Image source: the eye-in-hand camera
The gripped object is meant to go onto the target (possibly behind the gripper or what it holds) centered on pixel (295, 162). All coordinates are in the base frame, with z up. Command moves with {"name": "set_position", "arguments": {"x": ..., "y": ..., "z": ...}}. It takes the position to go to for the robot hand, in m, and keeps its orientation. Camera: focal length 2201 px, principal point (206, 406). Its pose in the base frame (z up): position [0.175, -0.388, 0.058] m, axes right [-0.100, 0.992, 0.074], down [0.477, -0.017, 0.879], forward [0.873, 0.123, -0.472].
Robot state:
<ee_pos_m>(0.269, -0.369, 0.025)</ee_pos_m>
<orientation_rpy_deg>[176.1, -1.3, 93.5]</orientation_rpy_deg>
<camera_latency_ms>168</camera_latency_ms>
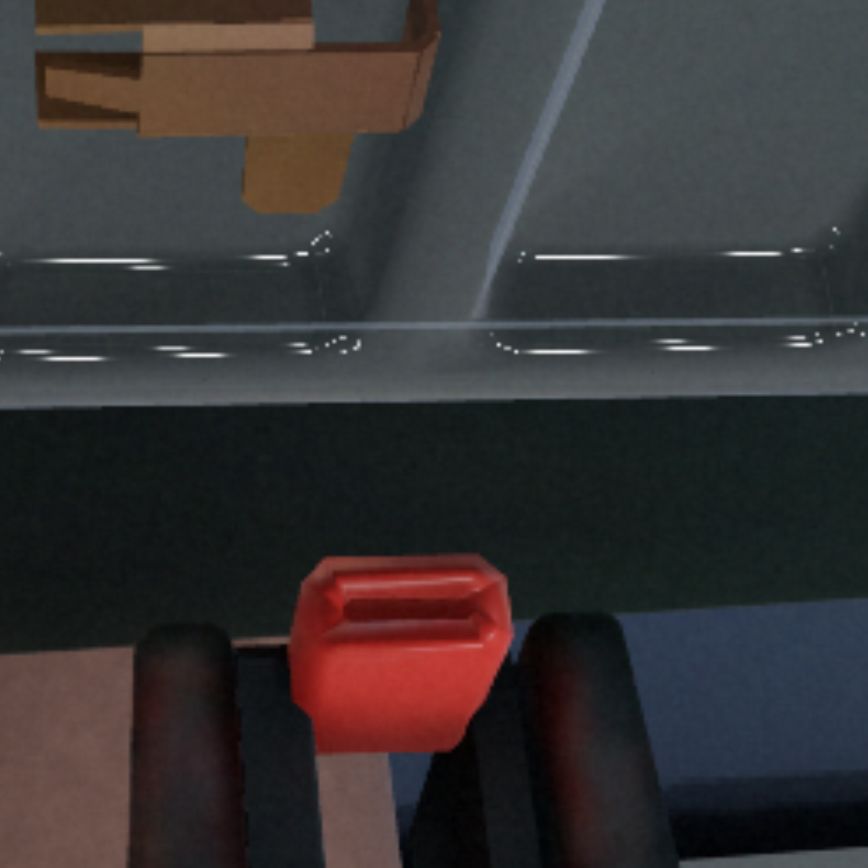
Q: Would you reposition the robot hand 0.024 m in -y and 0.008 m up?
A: {"name": "set_position", "arguments": {"x": 0.269, "y": -0.393, "z": 0.033}}
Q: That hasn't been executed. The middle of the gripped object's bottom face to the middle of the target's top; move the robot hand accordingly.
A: {"name": "set_position", "arguments": {"x": 0.263, "y": -0.372, "z": 0.007}}
